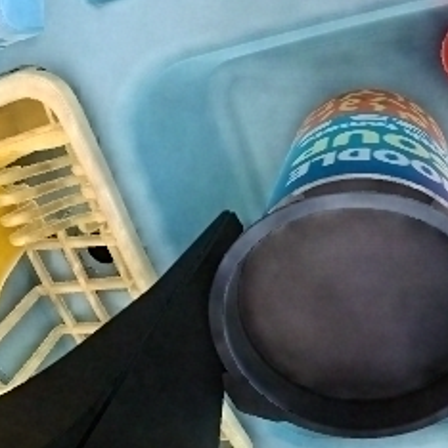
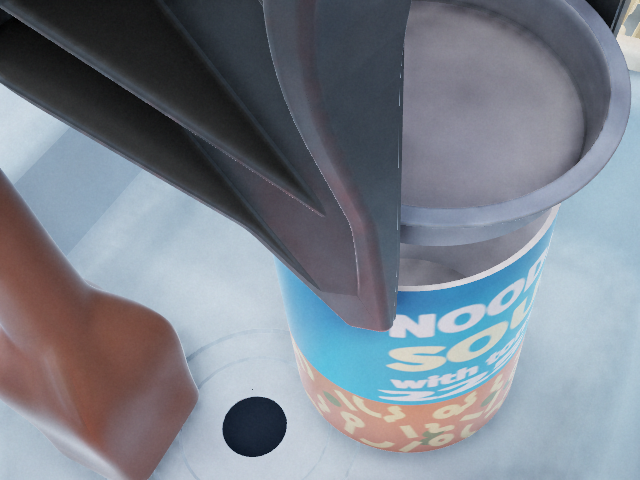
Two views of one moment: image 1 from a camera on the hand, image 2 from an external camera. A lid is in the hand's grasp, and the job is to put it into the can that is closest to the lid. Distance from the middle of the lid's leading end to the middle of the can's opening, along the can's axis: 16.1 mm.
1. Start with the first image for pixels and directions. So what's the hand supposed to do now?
Tilt the lid's back end 6 degrees away from the viewer, pivoting on its leading end. Move the lid 0.001 m to the right and 0.003 m away from the viewer. Then slide it straight in.
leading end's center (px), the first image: [360, 307]
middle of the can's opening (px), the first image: [364, 279]
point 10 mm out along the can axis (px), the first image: [363, 302]
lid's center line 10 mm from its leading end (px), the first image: [359, 331]
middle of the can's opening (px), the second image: [407, 163]
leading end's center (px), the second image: [424, 110]
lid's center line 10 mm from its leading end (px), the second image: [431, 71]
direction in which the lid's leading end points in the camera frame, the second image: [0.01, 0.53, 0.85]
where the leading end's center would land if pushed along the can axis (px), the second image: [422, 169]
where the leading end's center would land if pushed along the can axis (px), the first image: [362, 269]
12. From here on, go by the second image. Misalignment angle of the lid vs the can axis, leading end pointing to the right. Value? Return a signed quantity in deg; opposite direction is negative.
-5
